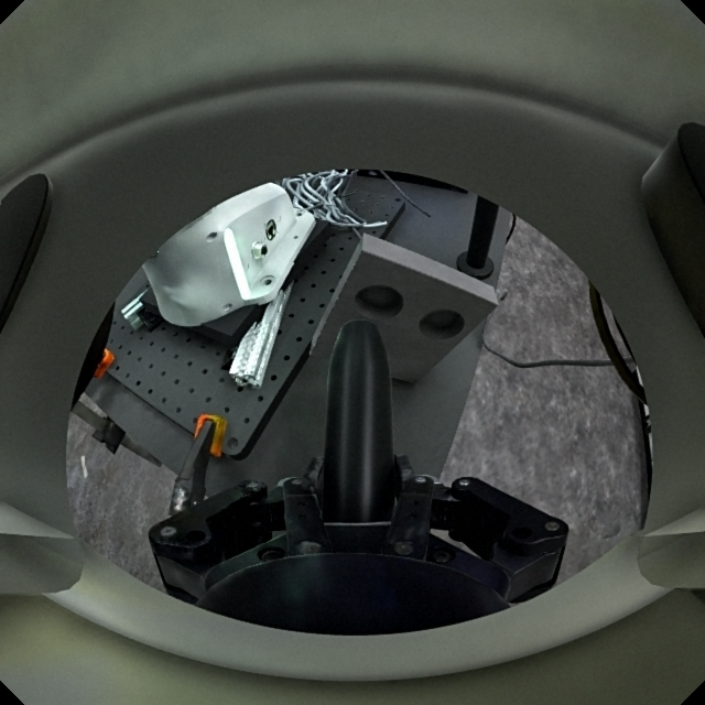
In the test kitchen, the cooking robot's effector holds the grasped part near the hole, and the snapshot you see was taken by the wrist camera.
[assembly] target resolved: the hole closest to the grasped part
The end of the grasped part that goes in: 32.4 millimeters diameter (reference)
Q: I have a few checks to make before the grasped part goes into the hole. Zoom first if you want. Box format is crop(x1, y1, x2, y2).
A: crop(250, 200, 600, 550)
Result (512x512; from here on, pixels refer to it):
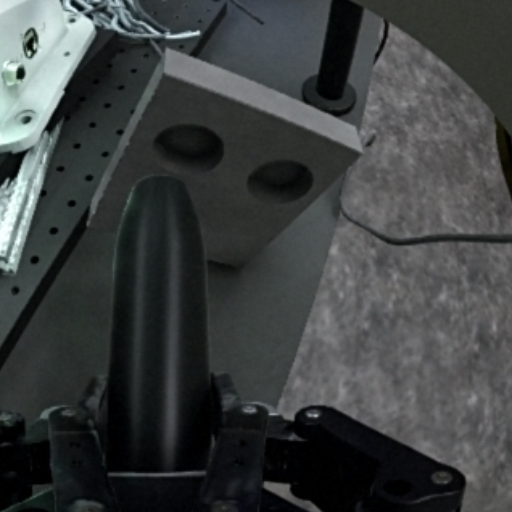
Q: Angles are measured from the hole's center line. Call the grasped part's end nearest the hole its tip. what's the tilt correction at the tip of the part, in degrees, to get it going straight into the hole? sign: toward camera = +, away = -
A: -6°
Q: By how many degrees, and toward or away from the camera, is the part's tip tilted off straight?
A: 6 degrees, toward the camera.
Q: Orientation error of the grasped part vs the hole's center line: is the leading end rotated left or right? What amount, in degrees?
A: 4 degrees left
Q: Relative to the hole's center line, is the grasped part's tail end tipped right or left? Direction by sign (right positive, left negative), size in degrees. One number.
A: 4
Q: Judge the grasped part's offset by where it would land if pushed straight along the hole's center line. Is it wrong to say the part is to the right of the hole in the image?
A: Yes
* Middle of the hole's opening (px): [187, 150]
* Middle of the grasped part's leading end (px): [160, 188]
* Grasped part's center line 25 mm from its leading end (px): [160, 237]
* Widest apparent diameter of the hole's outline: 73 px
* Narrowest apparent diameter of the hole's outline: 51 px
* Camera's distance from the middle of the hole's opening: 23.8 cm
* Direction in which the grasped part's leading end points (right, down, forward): [0.01, -0.87, 0.49]
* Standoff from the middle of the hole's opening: 25.3 mm
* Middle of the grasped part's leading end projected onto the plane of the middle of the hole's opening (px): [163, 148]
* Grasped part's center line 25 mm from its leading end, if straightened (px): [156, 234]
